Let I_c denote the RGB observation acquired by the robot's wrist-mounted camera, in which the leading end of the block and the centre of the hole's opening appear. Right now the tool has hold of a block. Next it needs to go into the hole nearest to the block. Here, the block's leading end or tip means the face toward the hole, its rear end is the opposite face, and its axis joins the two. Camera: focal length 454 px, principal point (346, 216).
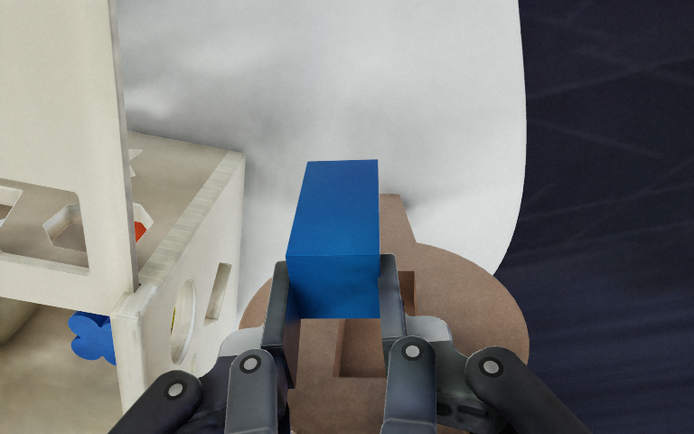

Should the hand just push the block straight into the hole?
No. Swing the block's rear end 6° away from the viewer, pivoting on its leading end. Shift the block 13.0 mm to the right and 2.2 mm toward the viewer. Then push it straight in.
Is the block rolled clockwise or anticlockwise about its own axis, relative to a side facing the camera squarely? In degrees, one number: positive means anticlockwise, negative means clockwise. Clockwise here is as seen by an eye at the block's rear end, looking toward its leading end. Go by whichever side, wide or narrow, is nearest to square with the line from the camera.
-6
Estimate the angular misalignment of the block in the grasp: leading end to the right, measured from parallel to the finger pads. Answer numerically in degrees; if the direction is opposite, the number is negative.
-2
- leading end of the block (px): (343, 261)
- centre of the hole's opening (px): (378, 317)
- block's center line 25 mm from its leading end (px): (338, 210)
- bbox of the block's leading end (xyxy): [296, 216, 381, 319]
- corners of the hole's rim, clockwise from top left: (345, 271), (414, 270), (423, 378), (332, 377)
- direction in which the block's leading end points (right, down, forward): [0.06, 0.80, 0.59]
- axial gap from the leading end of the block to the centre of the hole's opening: 28.3 mm
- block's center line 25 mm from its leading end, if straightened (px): (338, 206)
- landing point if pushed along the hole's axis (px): (347, 315)
